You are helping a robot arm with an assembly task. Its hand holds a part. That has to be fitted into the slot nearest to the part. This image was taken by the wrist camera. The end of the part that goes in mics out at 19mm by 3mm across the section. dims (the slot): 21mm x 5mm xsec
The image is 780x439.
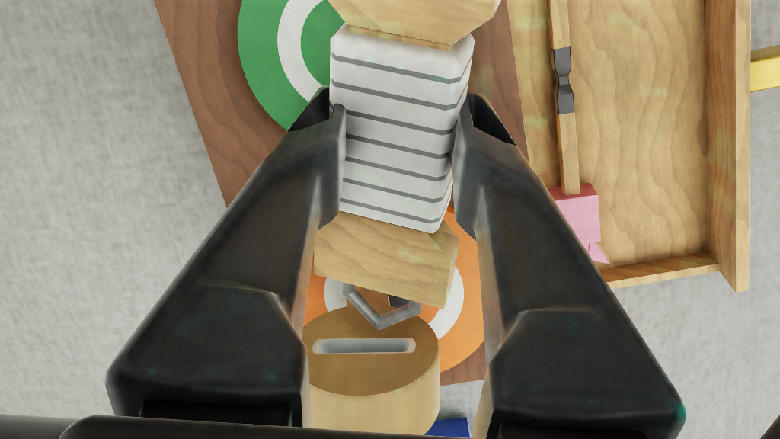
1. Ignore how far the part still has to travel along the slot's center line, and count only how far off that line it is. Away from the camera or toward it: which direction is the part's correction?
Toward the camera.
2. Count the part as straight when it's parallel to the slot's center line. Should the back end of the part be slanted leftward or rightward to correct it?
It should be slanted leftward.
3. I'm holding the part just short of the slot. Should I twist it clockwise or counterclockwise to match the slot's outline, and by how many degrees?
Counterclockwise, 16 degrees.
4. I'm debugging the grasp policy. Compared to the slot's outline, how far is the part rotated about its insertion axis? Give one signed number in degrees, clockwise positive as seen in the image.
16°
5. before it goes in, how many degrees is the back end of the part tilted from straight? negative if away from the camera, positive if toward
+13°
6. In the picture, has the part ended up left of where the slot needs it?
No
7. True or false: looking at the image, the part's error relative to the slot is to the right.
True
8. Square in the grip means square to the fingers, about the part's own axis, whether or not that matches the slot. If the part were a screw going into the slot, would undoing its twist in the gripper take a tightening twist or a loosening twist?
It would take a loosening twist of 16 degrees.
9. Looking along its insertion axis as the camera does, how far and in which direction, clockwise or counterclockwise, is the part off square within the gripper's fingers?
It's 16° clockwise off square in the fingers.
